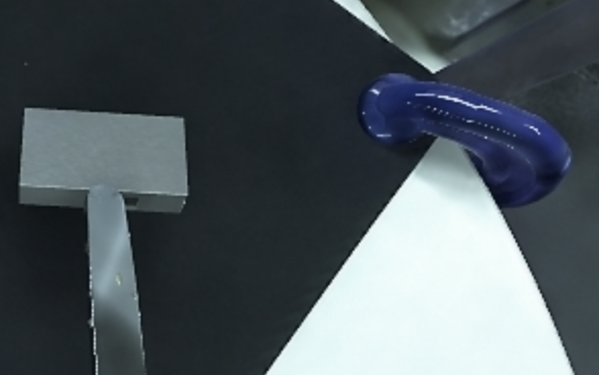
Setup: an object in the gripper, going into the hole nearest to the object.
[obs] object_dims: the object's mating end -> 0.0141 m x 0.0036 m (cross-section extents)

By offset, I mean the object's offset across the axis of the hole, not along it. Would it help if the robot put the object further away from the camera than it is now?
Yes
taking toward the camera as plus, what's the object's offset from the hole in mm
+9.9 mm
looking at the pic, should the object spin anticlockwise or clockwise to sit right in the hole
anticlockwise
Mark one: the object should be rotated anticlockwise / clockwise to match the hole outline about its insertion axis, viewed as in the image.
anticlockwise
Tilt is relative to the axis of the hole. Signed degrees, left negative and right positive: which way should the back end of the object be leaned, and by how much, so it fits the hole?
-5°
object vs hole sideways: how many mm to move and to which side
4.1 mm, right
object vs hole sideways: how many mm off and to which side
4.1 mm, left
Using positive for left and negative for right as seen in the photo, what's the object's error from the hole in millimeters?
+4.1 mm
